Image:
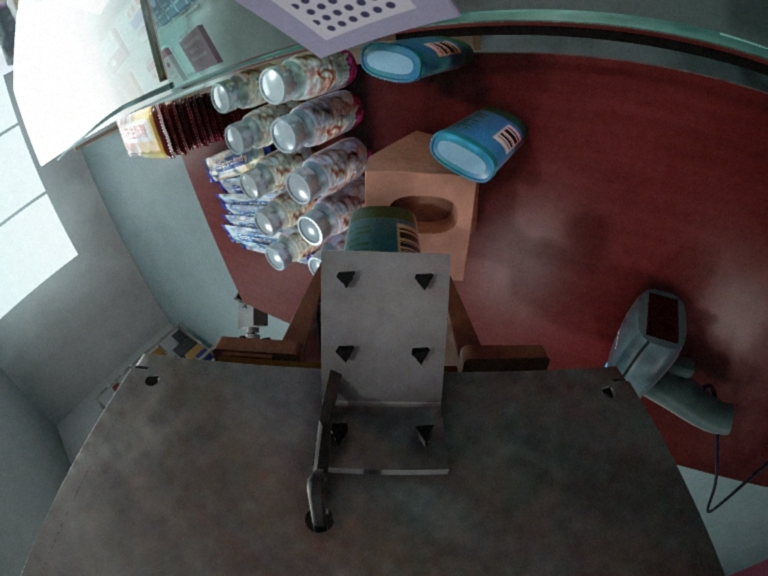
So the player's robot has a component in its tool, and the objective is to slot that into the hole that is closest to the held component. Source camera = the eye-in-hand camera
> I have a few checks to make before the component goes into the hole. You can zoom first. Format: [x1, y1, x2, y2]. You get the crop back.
[240, 110, 490, 360]
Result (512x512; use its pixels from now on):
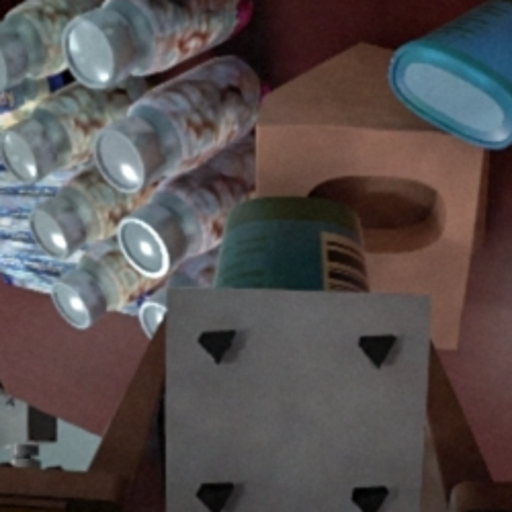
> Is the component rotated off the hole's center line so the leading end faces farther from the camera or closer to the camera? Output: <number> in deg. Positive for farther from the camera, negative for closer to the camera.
-5
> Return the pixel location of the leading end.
[292, 229]
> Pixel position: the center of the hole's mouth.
[375, 215]
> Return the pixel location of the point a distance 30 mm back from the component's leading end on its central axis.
[291, 282]
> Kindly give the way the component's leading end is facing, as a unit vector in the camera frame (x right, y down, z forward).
[0.00, -0.60, 0.80]
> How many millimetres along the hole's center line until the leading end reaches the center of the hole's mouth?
7.5 mm
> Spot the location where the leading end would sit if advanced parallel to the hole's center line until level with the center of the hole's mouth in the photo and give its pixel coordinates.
[293, 220]
